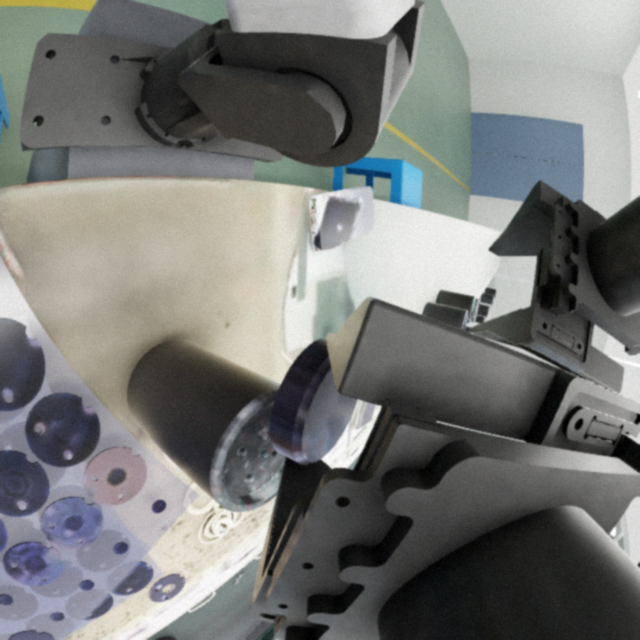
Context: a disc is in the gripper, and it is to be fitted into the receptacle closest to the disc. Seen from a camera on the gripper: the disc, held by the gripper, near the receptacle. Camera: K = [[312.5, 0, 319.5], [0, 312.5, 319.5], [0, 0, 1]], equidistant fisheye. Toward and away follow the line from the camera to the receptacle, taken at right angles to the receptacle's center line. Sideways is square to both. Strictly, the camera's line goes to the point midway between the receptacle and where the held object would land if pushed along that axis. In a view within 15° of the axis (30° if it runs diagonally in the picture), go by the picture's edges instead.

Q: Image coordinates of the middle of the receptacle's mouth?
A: (270, 455)

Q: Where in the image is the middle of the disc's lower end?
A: (310, 398)

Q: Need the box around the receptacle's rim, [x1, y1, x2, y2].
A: [222, 399, 307, 505]

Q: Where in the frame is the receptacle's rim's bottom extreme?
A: (242, 506)

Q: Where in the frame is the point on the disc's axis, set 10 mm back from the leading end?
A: (328, 406)

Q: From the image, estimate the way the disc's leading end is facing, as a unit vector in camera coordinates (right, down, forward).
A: [-0.85, -0.24, 0.48]

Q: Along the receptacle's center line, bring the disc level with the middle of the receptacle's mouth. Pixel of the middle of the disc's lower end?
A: (290, 389)

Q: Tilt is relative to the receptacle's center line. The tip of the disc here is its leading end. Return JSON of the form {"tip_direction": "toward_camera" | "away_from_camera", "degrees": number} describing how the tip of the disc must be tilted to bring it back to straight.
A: {"tip_direction": "away_from_camera", "degrees": 4}

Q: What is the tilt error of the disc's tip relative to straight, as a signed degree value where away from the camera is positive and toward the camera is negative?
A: -4°
